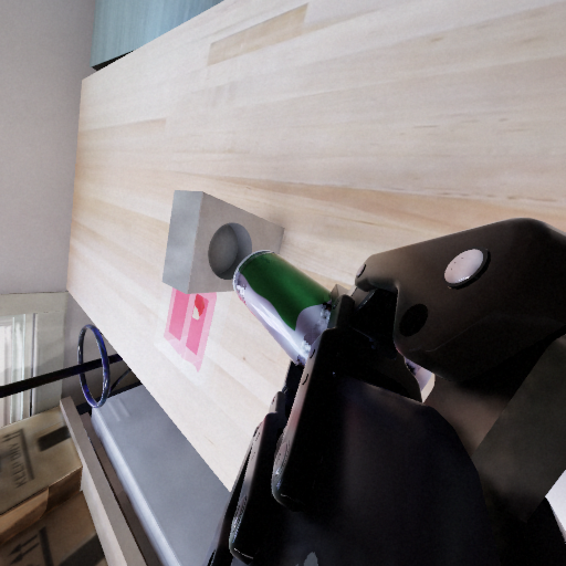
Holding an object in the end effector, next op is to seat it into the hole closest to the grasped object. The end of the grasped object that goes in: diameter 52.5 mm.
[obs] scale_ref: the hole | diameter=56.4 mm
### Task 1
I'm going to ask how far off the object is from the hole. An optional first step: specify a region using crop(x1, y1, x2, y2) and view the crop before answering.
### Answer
crop(150, 140, 390, 380)
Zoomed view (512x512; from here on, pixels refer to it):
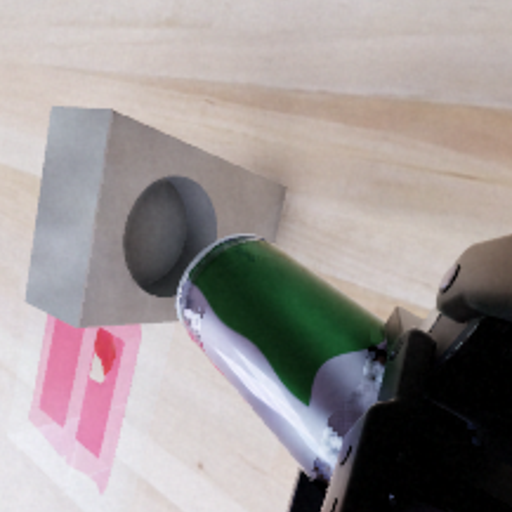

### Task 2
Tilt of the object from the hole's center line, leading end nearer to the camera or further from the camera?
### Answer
Further

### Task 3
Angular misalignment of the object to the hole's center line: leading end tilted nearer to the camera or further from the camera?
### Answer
Further

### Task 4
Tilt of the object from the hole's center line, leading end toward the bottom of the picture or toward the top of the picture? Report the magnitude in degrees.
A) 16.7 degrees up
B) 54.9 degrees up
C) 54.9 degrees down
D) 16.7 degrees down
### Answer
A

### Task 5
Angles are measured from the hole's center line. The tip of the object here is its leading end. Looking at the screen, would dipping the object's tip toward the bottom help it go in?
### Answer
Yes
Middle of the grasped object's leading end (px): (230,288)
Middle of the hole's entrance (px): (175,238)
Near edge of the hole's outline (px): (126,221)
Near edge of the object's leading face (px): (183,273)
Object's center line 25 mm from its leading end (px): (264,319)
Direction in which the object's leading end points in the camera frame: [-0.61, -0.50, 0.61]
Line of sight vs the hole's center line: 44.0 degrees
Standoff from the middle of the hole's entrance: 37 mm
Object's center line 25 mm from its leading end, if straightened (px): (278,303)
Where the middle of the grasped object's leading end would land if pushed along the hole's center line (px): (171,269)
